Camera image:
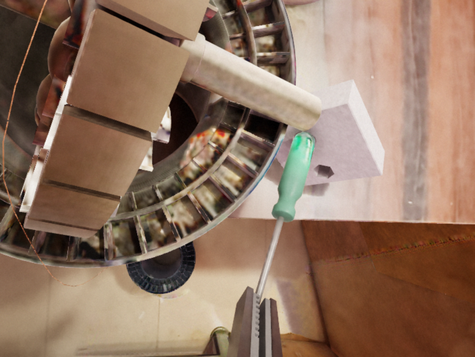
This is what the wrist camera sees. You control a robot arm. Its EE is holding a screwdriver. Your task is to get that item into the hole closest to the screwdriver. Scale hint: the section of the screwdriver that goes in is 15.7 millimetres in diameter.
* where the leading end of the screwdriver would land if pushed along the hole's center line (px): x=306, y=134
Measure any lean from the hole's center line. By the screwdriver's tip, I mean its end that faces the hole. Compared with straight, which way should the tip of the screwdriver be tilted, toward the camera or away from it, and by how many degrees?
Away from the camera, 4.7°
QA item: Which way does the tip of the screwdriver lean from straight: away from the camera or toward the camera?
The tip leans 4.7° toward the camera.
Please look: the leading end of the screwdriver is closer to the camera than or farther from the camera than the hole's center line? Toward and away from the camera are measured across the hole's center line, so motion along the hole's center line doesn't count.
closer
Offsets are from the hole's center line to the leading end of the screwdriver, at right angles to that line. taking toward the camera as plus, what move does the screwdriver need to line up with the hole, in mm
-6.1 mm
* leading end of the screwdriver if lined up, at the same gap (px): x=303, y=142
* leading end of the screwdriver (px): x=305, y=136
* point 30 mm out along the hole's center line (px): x=295, y=171
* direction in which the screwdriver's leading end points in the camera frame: [0.31, -0.80, 0.51]
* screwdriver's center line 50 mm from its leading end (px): x=288, y=195
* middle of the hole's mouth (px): x=304, y=140
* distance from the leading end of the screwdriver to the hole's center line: 0.0061 m
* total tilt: 4.7 deg
